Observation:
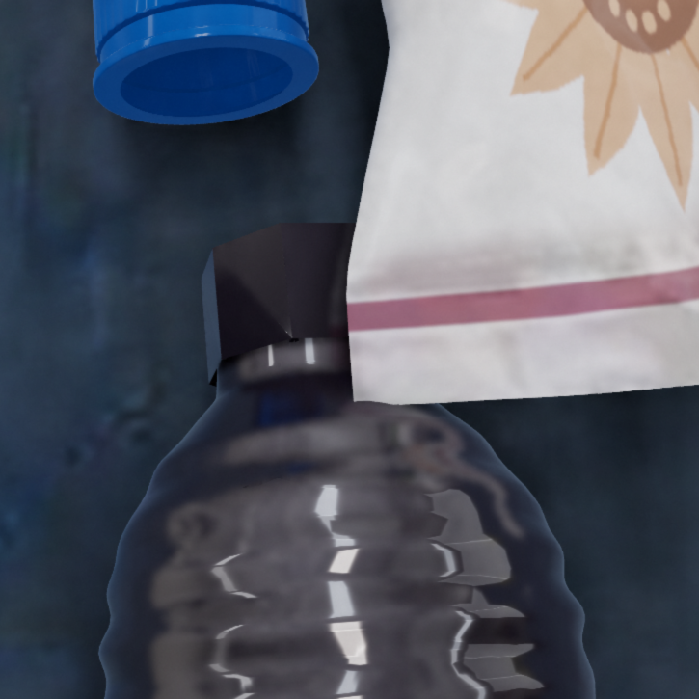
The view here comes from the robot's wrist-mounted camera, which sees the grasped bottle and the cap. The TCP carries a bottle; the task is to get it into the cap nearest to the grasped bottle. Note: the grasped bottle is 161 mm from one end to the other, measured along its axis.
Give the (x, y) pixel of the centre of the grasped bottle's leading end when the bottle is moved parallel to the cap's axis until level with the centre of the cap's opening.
(274, 50)

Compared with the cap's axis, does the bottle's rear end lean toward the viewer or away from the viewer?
Toward

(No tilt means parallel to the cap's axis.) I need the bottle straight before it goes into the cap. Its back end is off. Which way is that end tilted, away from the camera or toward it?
Toward the camera.

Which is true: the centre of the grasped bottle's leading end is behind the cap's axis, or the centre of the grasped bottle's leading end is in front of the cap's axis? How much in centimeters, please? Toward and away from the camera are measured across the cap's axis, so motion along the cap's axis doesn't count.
In front, 0.9 cm

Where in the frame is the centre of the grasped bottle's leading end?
(297, 263)

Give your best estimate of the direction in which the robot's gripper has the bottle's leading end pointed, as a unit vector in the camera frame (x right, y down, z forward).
[-0.07, -0.95, 0.30]

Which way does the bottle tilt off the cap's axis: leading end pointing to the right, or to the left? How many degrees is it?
Right, 1 deg

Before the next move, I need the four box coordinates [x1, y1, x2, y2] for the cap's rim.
[119, 47, 291, 116]

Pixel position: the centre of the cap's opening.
(206, 84)

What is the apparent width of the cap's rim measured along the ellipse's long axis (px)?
172 px

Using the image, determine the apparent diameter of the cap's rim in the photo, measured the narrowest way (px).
66 px

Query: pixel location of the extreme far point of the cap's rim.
(212, 115)

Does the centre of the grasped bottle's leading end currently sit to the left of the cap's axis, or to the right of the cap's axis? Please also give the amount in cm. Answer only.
Right, 1.0 cm

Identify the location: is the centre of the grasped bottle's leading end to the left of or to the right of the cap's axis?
Right
